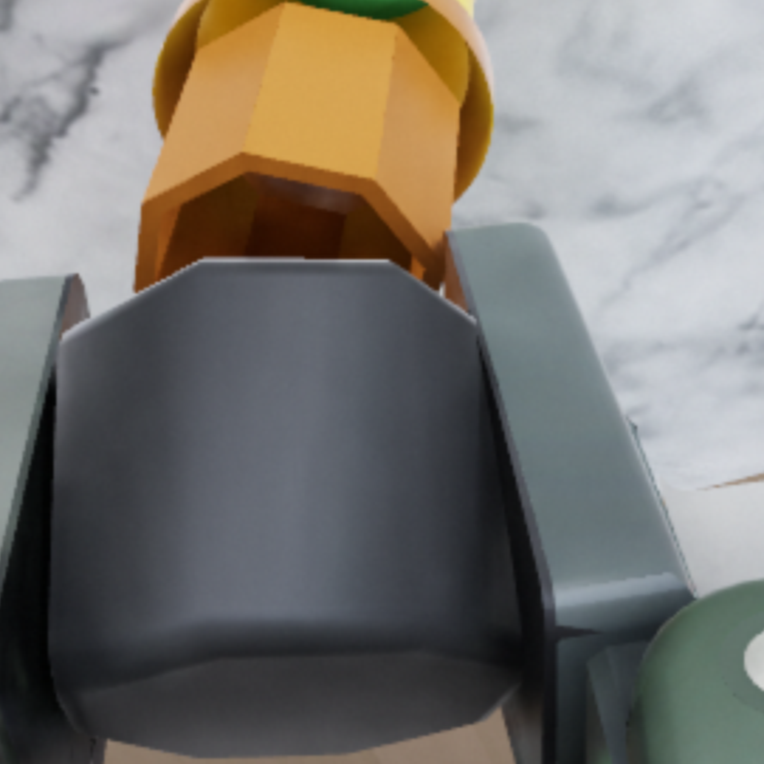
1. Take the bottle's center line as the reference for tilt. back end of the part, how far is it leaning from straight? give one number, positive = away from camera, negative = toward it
+11°
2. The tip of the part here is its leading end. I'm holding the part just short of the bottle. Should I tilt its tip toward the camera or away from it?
Away from the camera.
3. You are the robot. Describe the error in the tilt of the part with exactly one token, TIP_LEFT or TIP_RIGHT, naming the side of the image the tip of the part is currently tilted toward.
TIP_LEFT
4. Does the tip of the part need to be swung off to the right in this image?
Yes.
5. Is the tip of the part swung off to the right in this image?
No.
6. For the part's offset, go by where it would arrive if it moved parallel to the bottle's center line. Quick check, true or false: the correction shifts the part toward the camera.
False
